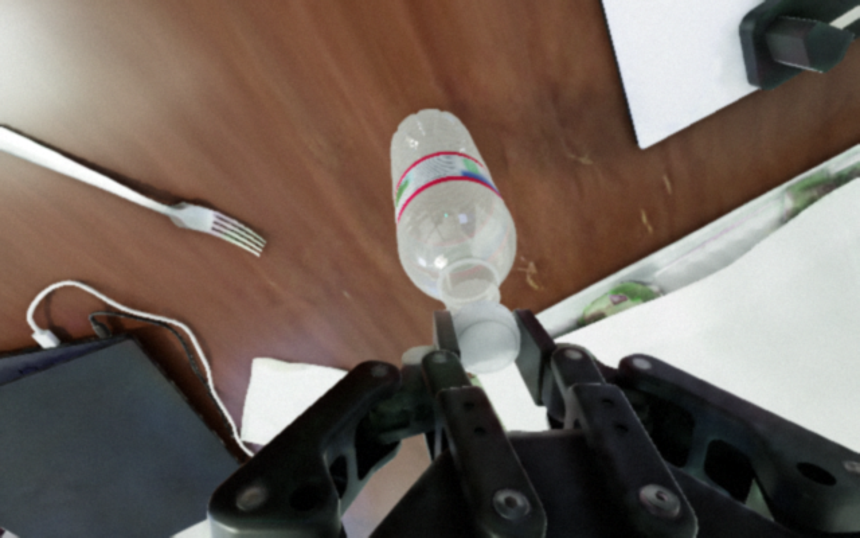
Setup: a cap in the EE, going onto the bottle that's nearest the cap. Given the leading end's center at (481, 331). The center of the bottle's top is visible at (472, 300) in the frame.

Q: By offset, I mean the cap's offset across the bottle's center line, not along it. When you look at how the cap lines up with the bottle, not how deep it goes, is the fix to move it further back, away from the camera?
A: No

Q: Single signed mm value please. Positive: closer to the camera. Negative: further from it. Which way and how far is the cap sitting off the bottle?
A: -2.0

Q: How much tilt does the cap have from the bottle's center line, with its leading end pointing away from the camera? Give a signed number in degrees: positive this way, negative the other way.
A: 14

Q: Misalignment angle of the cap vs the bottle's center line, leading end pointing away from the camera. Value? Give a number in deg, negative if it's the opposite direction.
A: 14
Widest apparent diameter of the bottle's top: 56 px
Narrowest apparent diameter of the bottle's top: 41 px
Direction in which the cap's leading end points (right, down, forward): [-0.05, -0.39, 0.92]
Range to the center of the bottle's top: 18.2 cm
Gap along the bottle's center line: 16.8 mm
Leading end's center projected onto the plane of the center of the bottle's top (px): (473, 304)
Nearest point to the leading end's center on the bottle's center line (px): (480, 327)
